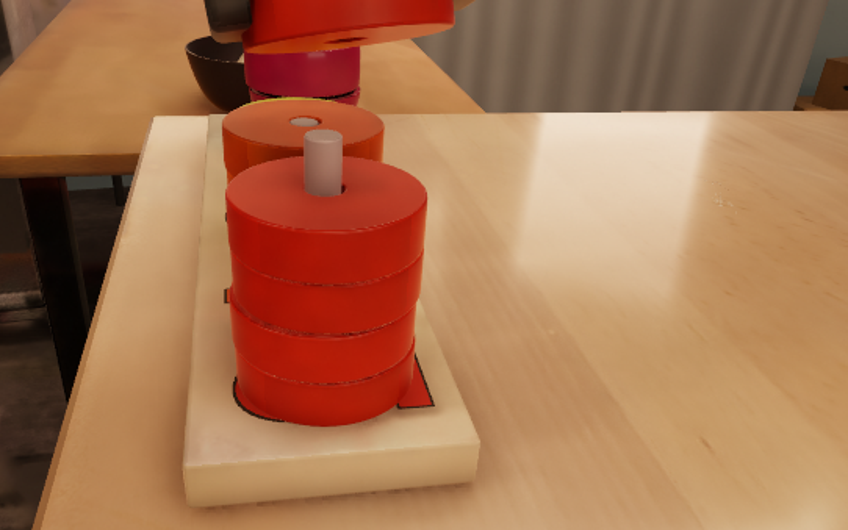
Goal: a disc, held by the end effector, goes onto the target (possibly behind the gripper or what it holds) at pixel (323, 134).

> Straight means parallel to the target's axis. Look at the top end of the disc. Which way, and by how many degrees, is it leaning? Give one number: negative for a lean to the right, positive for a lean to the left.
+8°
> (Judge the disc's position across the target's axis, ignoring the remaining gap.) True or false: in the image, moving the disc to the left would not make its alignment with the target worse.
True
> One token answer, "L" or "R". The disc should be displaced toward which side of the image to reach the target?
L
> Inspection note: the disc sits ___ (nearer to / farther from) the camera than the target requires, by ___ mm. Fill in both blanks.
Farther from, 7 mm
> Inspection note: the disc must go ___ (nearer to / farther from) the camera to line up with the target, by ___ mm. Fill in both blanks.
Nearer to, 7 mm
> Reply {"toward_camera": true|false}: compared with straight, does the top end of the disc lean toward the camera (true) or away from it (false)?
{"toward_camera": false}
